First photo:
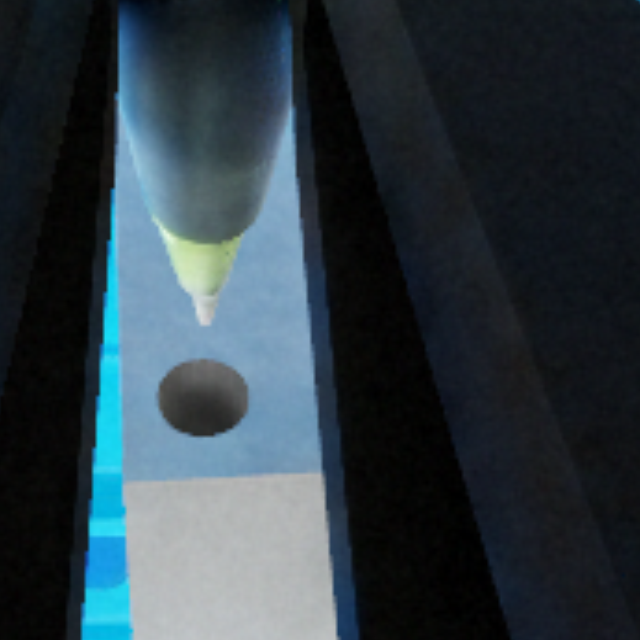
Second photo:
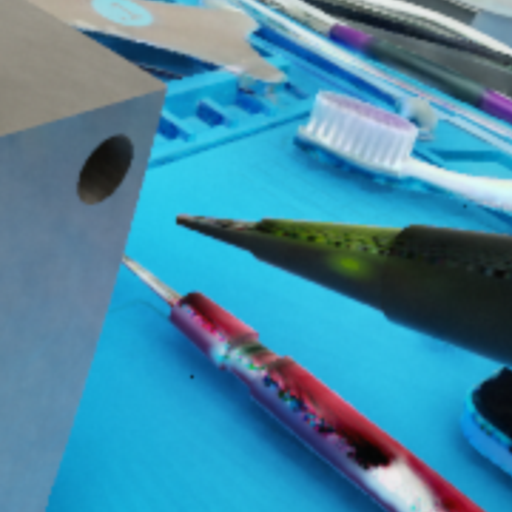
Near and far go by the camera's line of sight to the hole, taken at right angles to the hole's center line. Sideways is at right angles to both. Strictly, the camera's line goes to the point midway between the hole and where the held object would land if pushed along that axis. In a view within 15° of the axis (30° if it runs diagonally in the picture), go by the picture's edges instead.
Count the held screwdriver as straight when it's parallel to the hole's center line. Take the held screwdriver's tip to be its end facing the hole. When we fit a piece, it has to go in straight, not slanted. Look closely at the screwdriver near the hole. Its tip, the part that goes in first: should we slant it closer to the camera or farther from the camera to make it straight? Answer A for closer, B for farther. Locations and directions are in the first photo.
A
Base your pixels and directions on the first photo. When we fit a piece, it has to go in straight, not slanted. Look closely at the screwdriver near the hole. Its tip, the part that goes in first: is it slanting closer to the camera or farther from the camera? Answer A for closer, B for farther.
B
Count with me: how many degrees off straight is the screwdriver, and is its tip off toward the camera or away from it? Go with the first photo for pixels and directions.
20 degrees, away from the camera.
